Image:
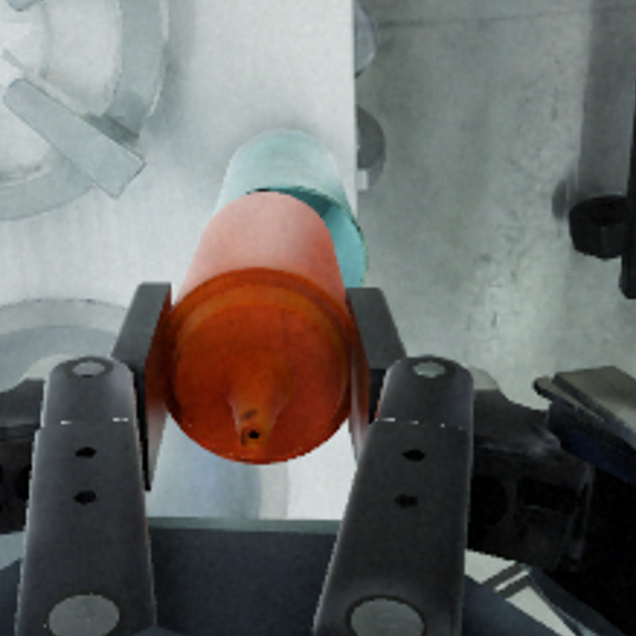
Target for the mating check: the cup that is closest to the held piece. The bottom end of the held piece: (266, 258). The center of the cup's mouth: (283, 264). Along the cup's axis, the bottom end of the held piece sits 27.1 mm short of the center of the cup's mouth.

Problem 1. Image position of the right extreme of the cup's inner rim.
(364, 265)
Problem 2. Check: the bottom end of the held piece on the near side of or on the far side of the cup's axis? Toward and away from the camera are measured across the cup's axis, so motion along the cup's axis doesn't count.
Near side
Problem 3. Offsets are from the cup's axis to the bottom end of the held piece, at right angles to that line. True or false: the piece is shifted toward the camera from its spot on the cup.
True
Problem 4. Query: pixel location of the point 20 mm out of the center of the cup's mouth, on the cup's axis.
(283, 296)
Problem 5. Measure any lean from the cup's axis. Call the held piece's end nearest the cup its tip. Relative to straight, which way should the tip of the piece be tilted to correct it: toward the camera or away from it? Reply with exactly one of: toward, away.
toward
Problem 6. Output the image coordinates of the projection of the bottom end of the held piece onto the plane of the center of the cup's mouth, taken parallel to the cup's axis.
(267, 218)
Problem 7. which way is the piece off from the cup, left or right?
left
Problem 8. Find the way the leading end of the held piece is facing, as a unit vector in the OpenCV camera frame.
[0.08, -0.22, 0.97]
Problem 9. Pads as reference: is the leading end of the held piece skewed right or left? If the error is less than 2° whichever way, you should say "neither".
neither
